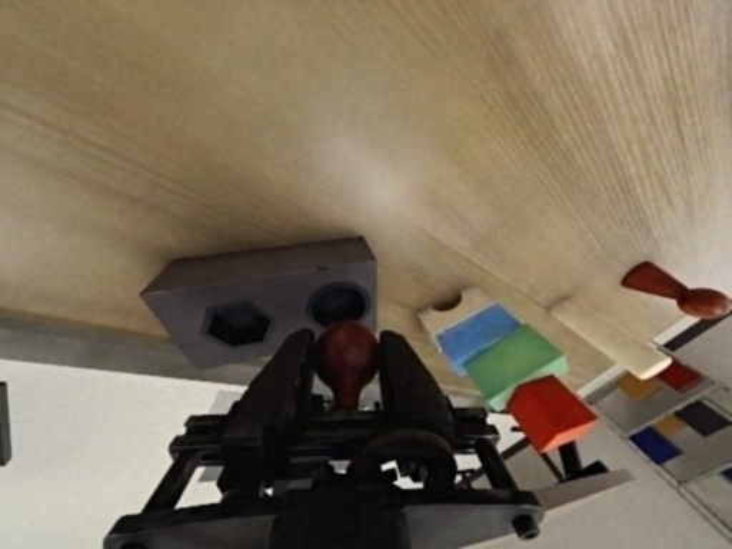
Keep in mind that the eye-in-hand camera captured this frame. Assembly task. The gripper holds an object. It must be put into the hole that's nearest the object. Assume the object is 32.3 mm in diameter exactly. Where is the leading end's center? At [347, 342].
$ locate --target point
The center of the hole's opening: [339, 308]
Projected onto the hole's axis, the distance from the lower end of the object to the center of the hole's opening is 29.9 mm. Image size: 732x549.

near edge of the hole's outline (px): [334, 287]
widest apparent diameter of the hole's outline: 55 px
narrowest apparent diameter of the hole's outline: 41 px
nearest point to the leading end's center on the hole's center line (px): [347, 345]
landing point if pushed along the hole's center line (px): [339, 305]
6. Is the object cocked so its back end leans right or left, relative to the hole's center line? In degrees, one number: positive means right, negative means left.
-9
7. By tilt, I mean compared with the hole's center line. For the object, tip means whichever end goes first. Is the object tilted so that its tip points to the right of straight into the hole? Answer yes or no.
yes
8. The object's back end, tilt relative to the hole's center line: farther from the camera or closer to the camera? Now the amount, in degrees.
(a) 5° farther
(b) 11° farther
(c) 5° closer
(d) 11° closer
d
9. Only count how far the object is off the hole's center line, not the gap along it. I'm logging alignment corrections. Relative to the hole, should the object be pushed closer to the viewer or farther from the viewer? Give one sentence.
It should be pushed farther from the viewer.
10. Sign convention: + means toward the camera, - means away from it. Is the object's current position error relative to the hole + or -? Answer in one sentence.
The error is +.
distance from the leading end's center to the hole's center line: 3.1 mm
